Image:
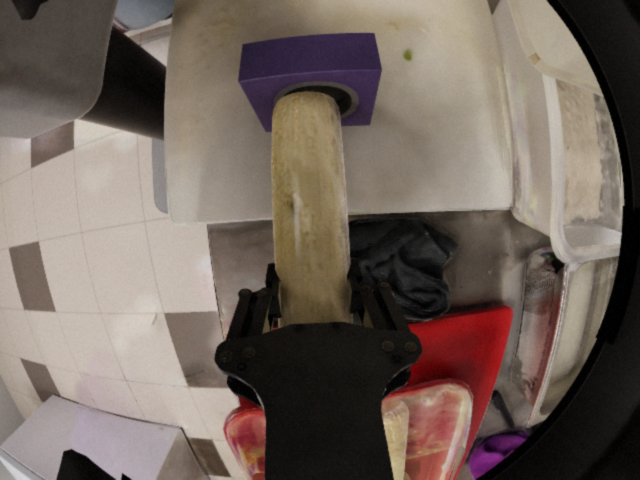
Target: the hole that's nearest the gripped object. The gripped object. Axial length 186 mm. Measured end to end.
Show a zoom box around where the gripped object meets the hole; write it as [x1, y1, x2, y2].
[140, 30, 510, 400]
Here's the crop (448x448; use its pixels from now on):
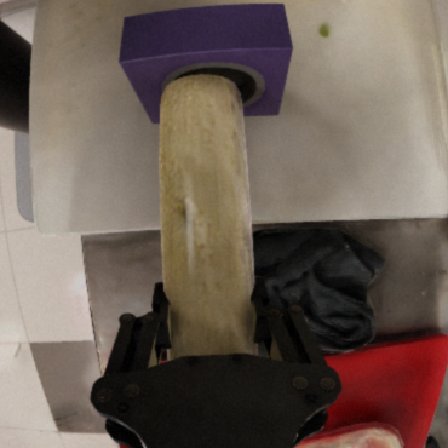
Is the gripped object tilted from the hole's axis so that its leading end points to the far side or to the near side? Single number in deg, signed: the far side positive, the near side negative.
-0.3
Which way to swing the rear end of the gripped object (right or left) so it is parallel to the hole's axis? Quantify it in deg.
left, 0.3°
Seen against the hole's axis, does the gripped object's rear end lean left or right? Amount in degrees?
right, 0.3°
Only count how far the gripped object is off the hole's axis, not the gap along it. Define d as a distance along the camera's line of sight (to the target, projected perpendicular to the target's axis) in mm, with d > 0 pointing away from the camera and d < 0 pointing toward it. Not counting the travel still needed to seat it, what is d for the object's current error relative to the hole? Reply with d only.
-2.8
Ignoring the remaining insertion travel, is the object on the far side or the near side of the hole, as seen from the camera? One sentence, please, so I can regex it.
It is on the near side.
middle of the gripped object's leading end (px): [200, 88]
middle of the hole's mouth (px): [213, 89]
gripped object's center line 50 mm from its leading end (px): [204, 167]
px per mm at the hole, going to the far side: 0.9
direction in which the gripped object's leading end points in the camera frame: [-0.05, -0.99, 0.09]
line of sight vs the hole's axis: 57.2°
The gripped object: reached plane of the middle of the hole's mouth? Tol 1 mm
yes
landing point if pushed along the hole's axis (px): [200, 87]
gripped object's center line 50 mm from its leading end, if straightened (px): [203, 167]
